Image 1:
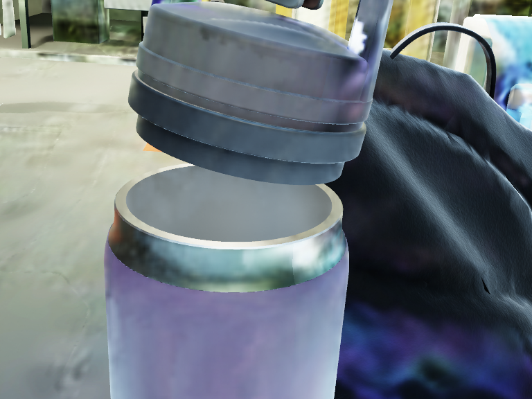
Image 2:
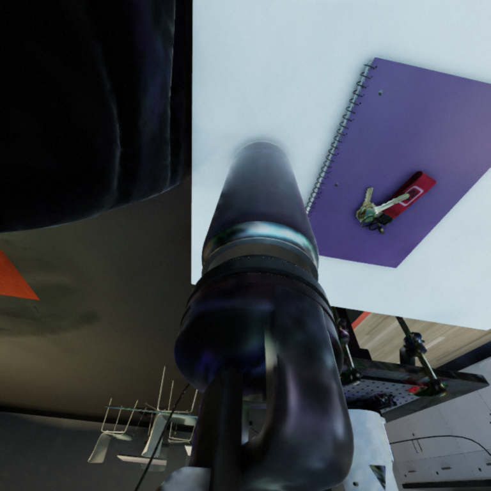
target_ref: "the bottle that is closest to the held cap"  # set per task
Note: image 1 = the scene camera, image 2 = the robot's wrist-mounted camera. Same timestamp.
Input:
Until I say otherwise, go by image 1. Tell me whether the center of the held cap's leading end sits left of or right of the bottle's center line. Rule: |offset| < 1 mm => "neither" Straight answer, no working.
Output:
right

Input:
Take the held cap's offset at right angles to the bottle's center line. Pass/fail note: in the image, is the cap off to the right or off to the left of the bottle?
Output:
Off to the right

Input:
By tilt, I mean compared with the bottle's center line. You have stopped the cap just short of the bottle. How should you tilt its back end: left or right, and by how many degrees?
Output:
Left, 10°

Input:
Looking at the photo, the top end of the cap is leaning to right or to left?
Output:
right

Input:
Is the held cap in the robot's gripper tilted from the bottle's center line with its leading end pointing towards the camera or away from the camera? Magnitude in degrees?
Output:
2° towards

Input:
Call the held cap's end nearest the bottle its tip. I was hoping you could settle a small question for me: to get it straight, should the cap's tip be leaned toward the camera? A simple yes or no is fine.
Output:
No
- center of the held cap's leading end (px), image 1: (240, 146)
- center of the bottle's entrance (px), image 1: (230, 197)
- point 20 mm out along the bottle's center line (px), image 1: (232, 141)
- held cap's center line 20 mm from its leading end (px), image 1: (253, 87)
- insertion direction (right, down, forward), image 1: [-0.05, 0.93, 0.37]
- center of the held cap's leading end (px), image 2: (257, 303)
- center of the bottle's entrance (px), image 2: (258, 283)
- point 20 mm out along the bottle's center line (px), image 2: (258, 309)
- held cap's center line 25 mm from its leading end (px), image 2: (256, 341)
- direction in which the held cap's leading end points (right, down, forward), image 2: [0.07, -0.49, 0.87]
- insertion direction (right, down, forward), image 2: [0.06, -0.64, 0.77]
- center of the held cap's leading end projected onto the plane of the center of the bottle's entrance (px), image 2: (258, 280)
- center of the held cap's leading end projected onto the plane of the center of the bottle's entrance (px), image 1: (238, 196)

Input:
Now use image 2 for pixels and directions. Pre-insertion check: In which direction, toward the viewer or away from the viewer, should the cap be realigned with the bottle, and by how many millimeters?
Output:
Away from the viewer, 3.0 mm

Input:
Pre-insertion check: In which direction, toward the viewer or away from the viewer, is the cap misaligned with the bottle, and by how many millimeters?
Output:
Toward the viewer, 3.0 mm
